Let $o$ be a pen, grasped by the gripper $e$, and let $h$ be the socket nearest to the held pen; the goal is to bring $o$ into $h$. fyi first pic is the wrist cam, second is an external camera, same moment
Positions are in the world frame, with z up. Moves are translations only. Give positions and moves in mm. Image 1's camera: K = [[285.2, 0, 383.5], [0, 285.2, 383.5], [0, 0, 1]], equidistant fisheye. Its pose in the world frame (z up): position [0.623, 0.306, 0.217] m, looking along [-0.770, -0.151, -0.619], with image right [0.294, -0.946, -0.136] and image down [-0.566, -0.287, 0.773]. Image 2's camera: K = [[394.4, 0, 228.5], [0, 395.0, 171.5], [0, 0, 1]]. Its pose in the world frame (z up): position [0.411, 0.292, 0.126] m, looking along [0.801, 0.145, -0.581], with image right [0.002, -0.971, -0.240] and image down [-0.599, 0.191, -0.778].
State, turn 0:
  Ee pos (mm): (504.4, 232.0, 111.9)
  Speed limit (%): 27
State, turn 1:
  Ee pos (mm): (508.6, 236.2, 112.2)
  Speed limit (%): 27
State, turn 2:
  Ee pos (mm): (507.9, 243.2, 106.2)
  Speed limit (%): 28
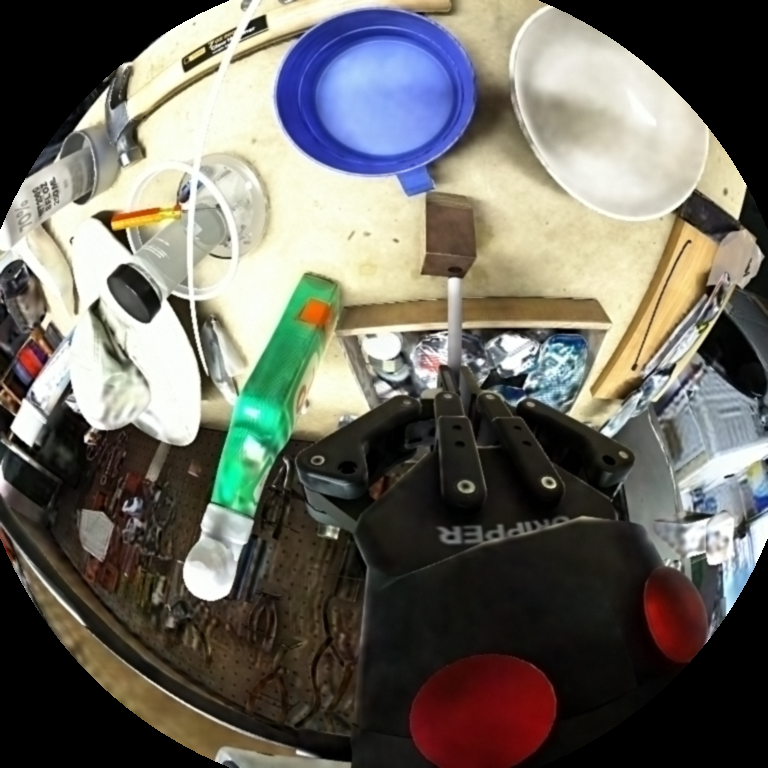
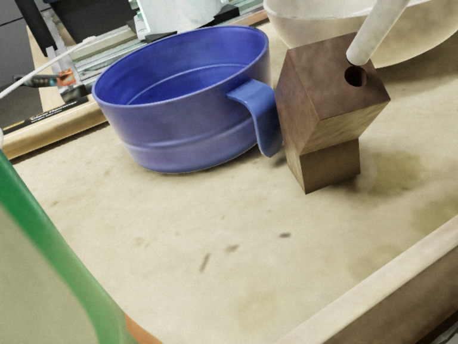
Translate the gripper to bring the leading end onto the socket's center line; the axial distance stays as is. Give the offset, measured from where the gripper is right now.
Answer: (-2.4, -1.8, -2.2)
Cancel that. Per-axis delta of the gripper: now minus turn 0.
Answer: (3.5, 11.2, -5.7)
